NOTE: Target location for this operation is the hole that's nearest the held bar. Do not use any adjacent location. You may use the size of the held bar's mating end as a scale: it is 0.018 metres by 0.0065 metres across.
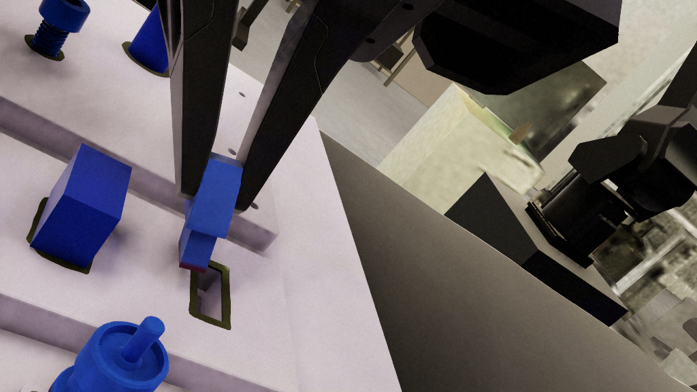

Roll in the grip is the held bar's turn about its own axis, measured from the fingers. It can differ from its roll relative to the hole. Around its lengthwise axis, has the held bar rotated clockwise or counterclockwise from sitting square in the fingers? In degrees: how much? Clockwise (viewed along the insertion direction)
0 deg
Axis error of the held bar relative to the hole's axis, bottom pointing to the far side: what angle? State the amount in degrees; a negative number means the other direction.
-13
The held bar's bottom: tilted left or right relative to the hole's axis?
right
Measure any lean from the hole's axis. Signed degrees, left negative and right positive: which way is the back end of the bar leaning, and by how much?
-18°
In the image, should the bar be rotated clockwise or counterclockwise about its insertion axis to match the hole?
counterclockwise
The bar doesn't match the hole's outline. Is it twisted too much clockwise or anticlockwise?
clockwise
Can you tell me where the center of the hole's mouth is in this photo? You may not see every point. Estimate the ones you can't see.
x=210, y=290
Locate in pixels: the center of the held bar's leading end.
x=191, y=257
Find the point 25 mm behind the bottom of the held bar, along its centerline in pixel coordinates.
x=223, y=164
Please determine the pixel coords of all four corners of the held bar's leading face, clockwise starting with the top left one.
x=178, y=241, x=202, y=248, x=205, y=273, x=178, y=267
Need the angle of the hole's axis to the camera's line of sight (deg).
55 deg
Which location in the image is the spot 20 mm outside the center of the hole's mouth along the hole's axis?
x=255, y=235
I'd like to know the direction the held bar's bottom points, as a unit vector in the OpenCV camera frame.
[-0.36, 0.92, 0.16]
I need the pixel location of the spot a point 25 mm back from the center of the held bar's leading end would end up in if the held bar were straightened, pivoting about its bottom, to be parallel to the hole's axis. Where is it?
x=247, y=185
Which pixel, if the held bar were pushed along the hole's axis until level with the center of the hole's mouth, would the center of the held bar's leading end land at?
x=182, y=267
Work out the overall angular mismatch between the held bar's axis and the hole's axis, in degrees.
22 deg
